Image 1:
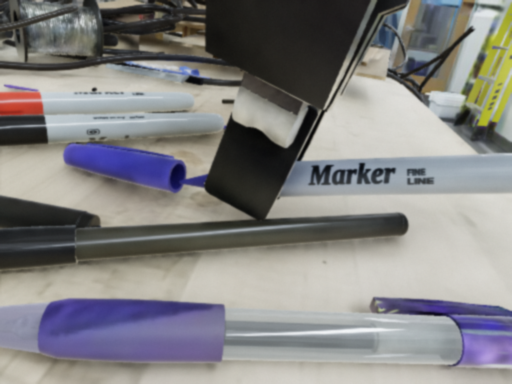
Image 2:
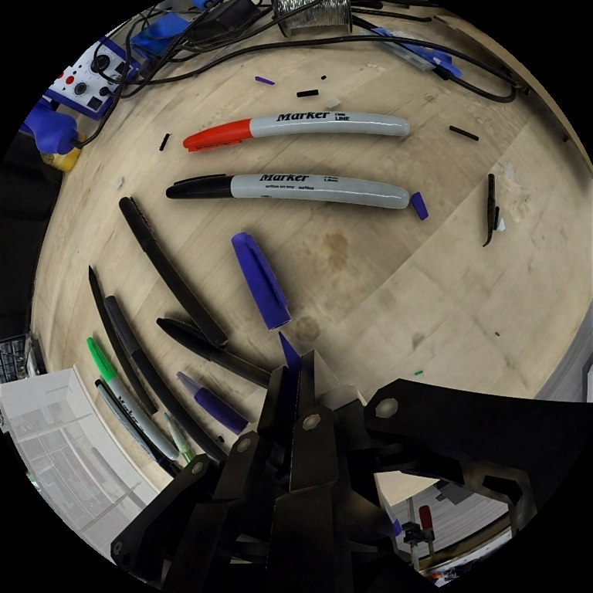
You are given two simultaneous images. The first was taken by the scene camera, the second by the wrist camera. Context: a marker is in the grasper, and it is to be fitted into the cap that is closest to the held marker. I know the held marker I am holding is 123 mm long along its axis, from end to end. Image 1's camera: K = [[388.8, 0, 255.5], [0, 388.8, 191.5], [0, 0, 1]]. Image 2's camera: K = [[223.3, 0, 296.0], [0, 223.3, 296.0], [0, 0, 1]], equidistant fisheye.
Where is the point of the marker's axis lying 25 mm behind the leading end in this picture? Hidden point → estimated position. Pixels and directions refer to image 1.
(247, 180)
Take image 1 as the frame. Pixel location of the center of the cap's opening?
(177, 176)
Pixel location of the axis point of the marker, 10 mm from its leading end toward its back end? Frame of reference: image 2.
(289, 351)
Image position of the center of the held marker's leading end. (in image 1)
(179, 182)
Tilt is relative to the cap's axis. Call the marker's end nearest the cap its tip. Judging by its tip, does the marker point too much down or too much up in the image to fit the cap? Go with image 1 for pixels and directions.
down
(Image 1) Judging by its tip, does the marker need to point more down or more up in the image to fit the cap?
up
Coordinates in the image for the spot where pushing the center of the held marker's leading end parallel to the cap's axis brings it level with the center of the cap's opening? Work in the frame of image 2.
(276, 327)
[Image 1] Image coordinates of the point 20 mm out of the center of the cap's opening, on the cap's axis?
(229, 187)
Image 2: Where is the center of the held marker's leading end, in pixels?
(279, 331)
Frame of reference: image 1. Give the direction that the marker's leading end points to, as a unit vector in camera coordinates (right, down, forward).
[-0.94, 0.02, 0.33]
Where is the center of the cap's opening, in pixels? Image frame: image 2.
(280, 325)
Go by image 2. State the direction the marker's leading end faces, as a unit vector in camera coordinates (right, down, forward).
[-0.46, -0.82, 0.35]
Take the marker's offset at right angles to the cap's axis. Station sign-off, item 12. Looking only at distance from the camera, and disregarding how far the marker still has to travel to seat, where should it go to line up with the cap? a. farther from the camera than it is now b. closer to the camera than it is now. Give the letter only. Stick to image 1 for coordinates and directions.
a
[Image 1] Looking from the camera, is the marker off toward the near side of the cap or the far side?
Near side
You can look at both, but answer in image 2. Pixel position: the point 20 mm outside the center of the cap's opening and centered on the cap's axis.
(300, 365)
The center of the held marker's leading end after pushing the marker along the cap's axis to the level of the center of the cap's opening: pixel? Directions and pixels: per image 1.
(174, 181)
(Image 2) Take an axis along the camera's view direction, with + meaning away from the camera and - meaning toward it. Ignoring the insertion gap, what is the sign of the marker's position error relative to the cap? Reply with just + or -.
+
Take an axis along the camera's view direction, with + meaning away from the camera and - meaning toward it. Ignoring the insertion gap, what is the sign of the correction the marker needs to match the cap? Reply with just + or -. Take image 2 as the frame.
-
